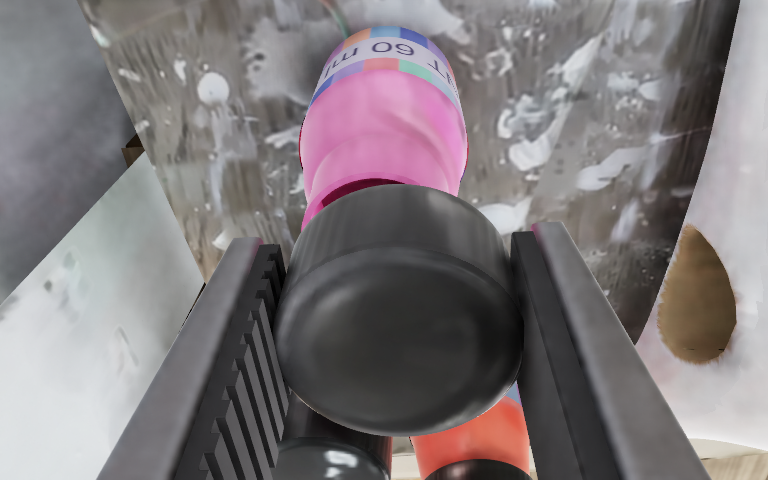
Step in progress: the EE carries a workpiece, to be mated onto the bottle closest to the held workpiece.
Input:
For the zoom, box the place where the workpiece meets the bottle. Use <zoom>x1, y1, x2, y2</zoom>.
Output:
<zoom>190, 90, 530, 430</zoom>
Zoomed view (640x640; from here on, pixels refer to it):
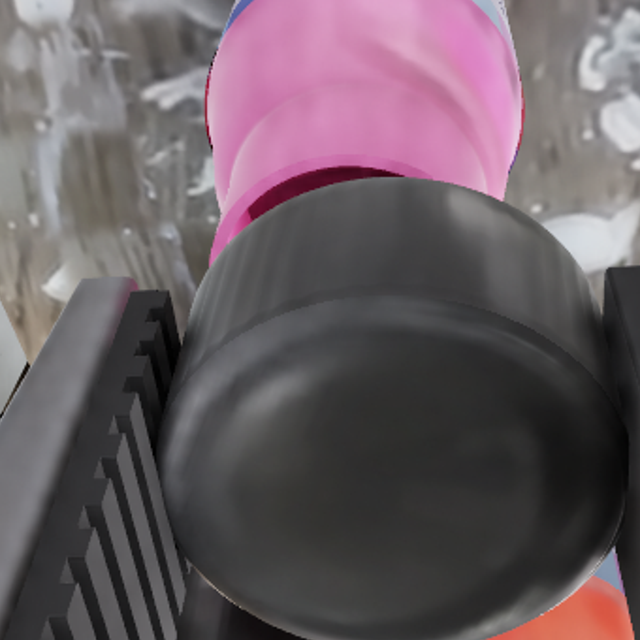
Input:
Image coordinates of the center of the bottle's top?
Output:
(352, 283)
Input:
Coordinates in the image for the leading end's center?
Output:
(394, 359)
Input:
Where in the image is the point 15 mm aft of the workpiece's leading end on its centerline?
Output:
(392, 480)
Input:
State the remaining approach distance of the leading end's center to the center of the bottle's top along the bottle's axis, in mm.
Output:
14 mm
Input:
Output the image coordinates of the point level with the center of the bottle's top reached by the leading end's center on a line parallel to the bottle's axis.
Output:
(395, 269)
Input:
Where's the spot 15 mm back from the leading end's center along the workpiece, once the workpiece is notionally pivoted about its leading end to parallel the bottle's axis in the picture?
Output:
(393, 481)
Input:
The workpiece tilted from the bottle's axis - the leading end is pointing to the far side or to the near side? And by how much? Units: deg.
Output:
far side, 0.5°
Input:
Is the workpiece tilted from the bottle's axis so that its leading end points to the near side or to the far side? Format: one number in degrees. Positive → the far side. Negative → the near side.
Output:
0.5
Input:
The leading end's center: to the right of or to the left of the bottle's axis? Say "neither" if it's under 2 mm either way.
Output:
right
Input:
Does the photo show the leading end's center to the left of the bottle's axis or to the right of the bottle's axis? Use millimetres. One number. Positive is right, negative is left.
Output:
4
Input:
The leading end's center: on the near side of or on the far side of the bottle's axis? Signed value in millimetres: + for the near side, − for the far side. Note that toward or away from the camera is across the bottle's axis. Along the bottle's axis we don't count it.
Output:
2
